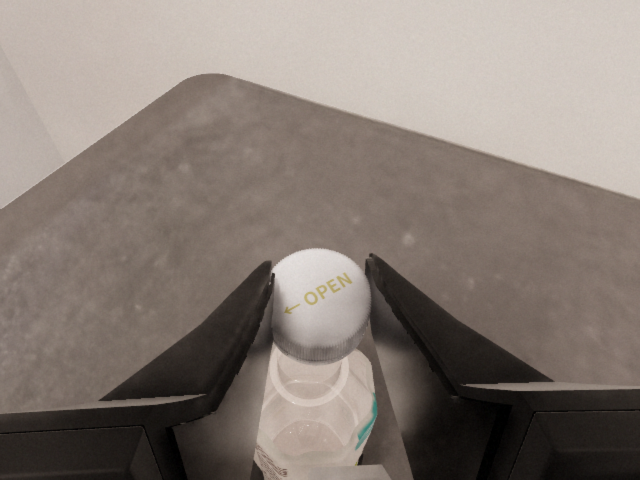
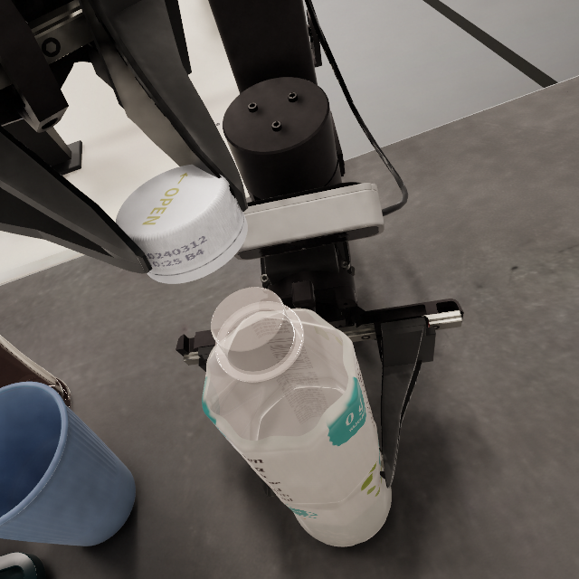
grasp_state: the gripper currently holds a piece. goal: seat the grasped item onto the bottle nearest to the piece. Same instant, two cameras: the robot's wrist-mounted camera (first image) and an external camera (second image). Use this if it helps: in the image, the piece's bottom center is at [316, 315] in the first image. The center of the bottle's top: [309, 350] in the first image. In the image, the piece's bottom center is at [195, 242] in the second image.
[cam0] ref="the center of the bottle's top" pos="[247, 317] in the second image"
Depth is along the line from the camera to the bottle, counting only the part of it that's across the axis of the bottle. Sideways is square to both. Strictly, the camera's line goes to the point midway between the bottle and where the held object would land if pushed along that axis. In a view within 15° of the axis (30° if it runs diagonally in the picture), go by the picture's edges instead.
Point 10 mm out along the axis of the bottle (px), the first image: [310, 338]
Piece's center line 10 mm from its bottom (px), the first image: [316, 301]
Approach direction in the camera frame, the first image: [-0.03, 0.63, 0.77]
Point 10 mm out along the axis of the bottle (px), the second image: [237, 298]
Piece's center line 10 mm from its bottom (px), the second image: [178, 214]
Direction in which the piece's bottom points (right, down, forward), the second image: [0.28, 0.66, 0.69]
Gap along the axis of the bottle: 34 mm
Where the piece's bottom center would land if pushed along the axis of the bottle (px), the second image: [234, 314]
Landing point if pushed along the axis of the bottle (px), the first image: [314, 361]

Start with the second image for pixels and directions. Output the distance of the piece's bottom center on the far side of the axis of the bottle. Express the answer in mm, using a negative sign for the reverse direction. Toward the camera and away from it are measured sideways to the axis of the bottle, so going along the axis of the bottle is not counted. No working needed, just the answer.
4

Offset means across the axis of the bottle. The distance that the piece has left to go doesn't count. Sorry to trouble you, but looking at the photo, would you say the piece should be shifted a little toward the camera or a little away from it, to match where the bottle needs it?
toward

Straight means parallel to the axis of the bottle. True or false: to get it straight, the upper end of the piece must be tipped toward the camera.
True
